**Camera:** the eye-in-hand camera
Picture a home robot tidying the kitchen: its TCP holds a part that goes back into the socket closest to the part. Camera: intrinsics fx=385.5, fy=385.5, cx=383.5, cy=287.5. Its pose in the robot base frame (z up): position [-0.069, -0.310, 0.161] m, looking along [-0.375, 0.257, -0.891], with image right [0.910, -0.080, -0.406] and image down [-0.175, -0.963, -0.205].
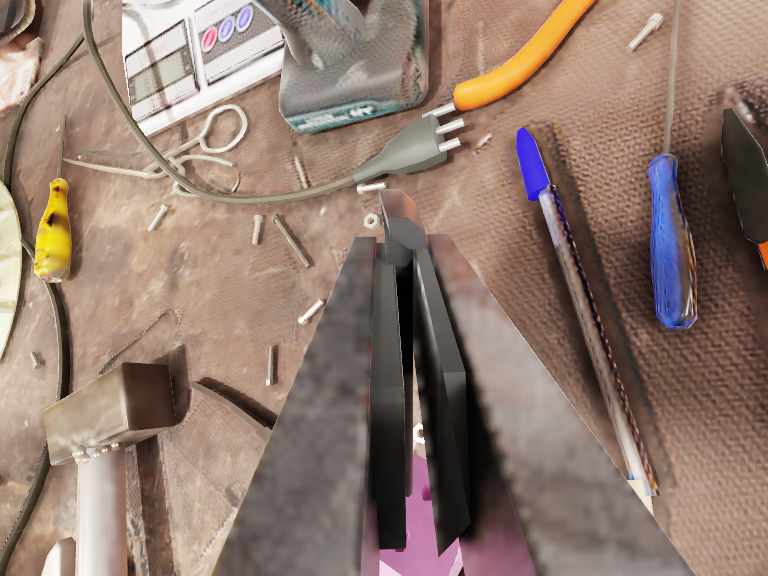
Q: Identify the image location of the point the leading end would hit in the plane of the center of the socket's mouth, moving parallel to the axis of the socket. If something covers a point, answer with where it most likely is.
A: (400, 537)
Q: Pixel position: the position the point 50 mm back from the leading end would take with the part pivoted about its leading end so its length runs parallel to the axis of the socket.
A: (452, 306)
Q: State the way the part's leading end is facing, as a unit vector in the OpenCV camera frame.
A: [0.06, 0.88, 0.47]
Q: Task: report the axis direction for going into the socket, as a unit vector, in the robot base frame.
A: [-0.43, -0.70, -0.57]
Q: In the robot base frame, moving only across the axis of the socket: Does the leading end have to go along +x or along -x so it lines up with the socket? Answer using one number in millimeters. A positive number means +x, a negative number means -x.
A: 0.5
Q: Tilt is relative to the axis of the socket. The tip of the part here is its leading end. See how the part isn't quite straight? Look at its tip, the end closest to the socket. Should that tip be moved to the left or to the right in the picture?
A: Left
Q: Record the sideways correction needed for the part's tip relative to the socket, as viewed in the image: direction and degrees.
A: Left, 10°
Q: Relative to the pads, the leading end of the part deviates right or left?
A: right
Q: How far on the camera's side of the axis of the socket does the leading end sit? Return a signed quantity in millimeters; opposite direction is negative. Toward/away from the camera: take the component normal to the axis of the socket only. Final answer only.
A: -0.5
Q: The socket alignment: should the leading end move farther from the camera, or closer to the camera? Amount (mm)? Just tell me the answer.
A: closer, 0.5 mm
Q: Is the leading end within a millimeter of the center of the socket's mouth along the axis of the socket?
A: no
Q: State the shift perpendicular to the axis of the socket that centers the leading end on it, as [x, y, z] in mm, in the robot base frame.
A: [0.5, -0.5, 0.2]
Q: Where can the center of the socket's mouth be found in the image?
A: (401, 540)
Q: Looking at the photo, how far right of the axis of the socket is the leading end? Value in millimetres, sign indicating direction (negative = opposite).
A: -0.5
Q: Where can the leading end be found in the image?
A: (409, 494)
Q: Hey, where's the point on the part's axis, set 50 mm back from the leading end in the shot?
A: (399, 302)
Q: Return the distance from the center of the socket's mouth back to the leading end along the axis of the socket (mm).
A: 17.6 mm
